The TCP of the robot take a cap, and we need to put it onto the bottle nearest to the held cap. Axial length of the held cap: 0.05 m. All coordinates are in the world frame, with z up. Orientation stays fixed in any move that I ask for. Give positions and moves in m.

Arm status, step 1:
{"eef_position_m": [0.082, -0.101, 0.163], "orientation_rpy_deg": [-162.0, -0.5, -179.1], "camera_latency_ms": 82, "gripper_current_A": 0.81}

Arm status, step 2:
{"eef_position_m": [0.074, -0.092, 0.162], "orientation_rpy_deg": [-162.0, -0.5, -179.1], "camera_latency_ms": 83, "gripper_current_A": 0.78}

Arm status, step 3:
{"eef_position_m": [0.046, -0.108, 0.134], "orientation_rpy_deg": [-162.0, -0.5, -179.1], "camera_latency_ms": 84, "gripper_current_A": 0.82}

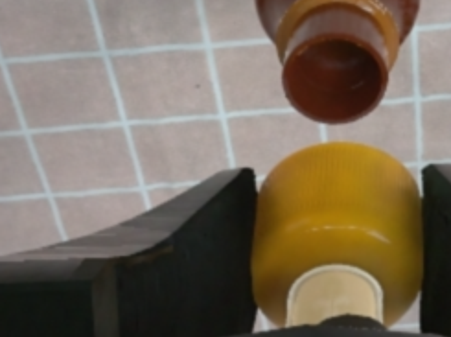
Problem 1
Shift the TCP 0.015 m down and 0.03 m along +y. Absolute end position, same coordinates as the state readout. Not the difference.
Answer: [0.046, -0.078, 0.119]
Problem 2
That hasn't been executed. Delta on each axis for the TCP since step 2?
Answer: [-0.028, -0.016, -0.028]
